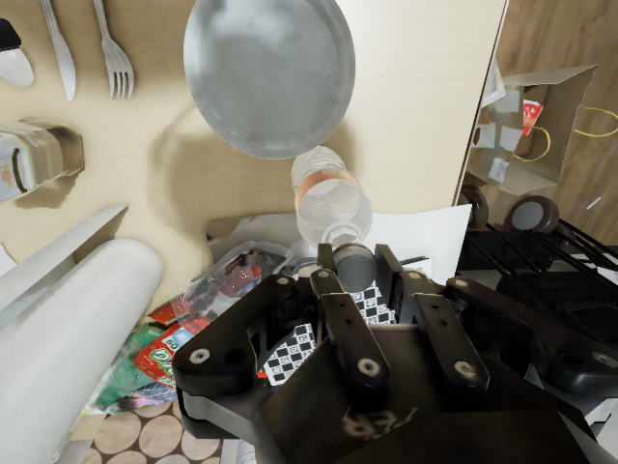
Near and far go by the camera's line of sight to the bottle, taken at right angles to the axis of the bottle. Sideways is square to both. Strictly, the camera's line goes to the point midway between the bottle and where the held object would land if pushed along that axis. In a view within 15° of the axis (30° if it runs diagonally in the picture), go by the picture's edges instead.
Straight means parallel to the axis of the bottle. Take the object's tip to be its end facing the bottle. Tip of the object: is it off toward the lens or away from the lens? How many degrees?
Away from the lens, 9°
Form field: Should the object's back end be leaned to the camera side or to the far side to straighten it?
The back end should be leaned 9° to the far side.
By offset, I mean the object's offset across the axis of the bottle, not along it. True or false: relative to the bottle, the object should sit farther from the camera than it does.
True
